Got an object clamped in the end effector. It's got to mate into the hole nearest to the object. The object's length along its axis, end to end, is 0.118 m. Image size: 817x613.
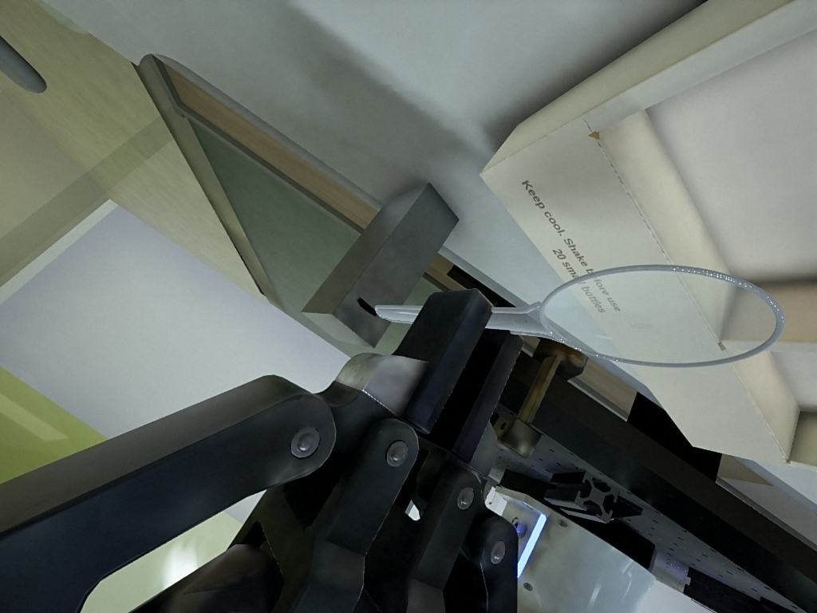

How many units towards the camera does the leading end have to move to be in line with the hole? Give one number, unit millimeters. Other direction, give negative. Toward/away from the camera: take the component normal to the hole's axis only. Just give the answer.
2
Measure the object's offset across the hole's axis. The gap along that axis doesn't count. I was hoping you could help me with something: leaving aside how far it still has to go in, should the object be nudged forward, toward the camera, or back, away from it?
forward
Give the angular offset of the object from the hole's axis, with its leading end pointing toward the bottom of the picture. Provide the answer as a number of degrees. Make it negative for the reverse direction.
0
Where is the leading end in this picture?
(379, 314)
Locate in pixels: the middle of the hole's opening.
(367, 307)
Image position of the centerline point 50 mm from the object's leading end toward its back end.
(460, 317)
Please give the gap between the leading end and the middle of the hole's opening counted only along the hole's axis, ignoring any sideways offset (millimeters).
7 mm
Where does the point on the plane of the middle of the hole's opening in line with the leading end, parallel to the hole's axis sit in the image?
(371, 313)
